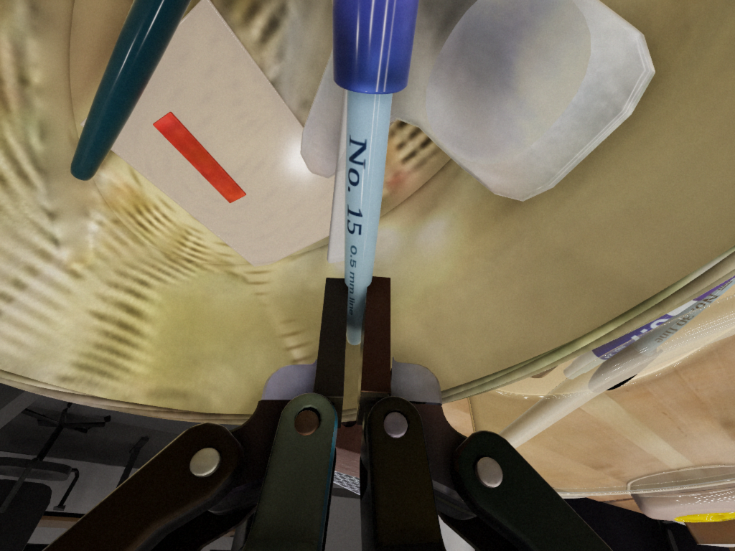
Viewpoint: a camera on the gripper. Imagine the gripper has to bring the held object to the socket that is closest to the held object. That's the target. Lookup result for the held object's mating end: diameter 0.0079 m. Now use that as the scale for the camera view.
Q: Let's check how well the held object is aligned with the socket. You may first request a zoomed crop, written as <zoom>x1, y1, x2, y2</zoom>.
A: <zoom>220, 260, 440, 480</zoom>
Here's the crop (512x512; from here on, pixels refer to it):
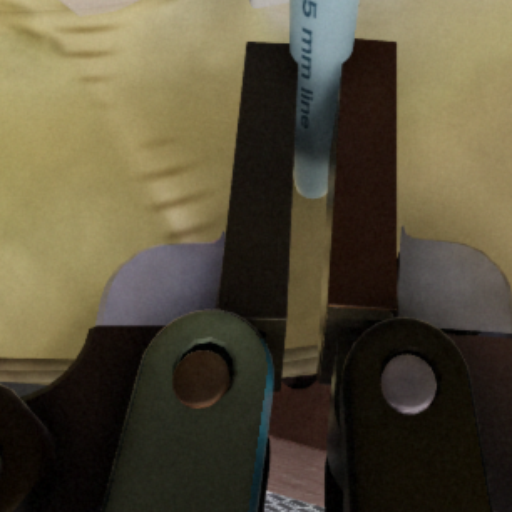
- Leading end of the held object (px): (312, 186)
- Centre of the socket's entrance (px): (299, 365)
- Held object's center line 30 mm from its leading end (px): (321, 58)
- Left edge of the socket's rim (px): (276, 363)
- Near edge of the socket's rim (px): (296, 389)
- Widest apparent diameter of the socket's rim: 47 px
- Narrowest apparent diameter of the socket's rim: 45 px
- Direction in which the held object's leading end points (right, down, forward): [-0.07, 0.70, 0.71]
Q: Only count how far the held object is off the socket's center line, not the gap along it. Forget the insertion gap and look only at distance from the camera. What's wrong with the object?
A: Too far from the camera.
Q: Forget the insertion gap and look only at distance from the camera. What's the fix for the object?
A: Move it toward the camera.
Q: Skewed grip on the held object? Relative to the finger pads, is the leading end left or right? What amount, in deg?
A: Right, 1°
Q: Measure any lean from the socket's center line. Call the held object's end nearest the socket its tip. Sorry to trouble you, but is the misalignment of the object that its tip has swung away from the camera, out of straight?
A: No
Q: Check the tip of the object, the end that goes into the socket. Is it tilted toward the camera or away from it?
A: Toward the camera
